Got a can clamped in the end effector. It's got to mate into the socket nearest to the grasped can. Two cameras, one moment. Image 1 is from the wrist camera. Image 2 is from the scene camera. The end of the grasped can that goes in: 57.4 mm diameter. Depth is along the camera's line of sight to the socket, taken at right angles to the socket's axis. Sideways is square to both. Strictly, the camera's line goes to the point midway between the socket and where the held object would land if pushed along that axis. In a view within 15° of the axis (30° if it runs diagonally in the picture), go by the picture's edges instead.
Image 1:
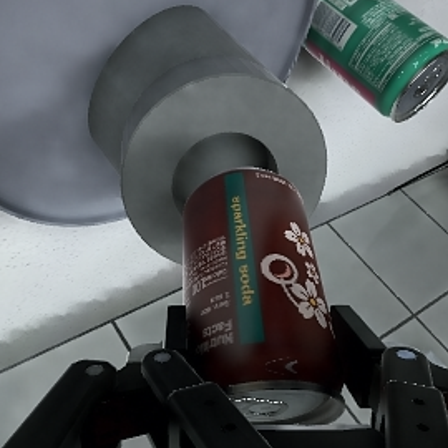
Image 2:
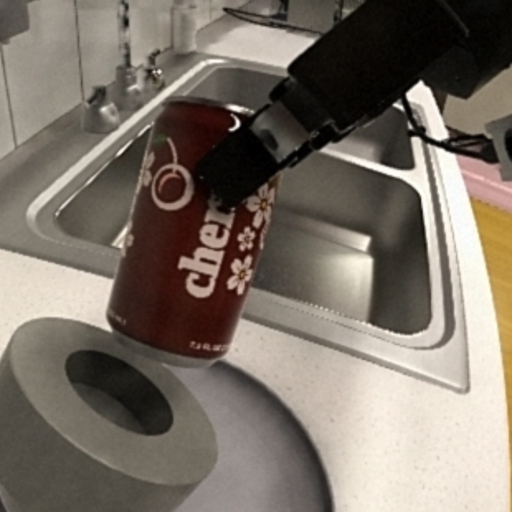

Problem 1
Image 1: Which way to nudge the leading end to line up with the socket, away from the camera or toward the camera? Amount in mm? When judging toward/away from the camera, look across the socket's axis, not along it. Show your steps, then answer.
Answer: Image 1: leading end at [240, 203], socket at [225, 186]
Image 2: leading end at [162, 348], socket at [120, 390]
Let g be the gap along the axis, d the offset away from image 1's camera, and s the offset to the right in image 1
s ≈ 3.7 mm
In image 1 it looks 10.7 mm out along the axis: 0.46 g + 0.89 d - 0.01 s = 10.7
In image 2 it looks 25.8 mm out along the axis: 0.89 g - 0.2 d - 0.42 s = 25.8
Solving: g = 30.0 mm, d = -3.4 mm
Answer: Away, 3.4 mm
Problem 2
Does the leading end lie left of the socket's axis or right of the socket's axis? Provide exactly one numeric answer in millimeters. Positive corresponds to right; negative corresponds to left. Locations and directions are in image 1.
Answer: +3.7
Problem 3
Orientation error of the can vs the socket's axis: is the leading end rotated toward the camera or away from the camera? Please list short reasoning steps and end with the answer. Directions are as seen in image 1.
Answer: Leading end at [240, 203]
50 mm back along its center line: [250, 287]
If it were straight, that would be at [266, 262]
The difference has a component of 21.2 px away from the camera
At about 1.87 px/mm, that's 21.2 / 1.87 = 11.3 mm
Its back end leans asin(11.3 / 50) = 13° that way, so its leading end points toward the camera
Answer: Toward
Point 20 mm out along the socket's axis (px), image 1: [232, 203]
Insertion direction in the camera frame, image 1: [-0.11, -0.61, 0.79]
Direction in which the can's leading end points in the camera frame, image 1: [-0.01, -0.82, 0.58]
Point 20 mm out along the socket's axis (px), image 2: [143, 357]
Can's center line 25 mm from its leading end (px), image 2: [178, 294]
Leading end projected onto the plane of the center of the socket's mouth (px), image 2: [128, 397]
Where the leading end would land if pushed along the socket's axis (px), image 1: [229, 178]
